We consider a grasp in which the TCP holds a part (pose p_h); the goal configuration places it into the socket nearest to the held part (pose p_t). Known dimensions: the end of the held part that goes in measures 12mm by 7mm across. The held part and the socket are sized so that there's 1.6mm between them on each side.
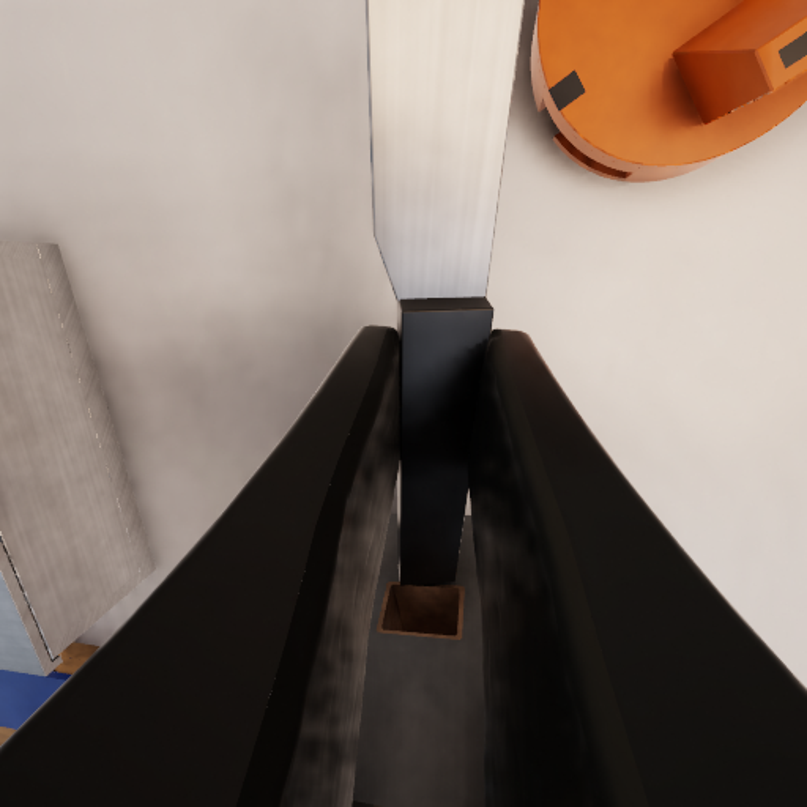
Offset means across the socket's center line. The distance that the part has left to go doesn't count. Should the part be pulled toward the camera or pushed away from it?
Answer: pulled
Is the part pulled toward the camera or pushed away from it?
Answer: pushed
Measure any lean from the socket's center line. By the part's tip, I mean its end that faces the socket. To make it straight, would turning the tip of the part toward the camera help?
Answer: Yes
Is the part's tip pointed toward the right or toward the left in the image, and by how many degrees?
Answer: Toward the left, 8°
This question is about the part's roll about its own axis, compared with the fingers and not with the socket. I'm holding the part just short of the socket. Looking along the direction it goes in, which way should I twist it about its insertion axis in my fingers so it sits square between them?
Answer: Clockwise
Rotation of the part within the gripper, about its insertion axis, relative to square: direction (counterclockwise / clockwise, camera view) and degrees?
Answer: counterclockwise, 10°
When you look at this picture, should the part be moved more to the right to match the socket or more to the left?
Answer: left
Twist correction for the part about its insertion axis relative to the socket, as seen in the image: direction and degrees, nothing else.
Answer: clockwise 15°
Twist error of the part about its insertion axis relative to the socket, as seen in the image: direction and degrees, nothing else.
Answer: counterclockwise 15°
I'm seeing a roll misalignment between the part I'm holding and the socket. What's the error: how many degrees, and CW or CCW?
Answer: 15° CCW
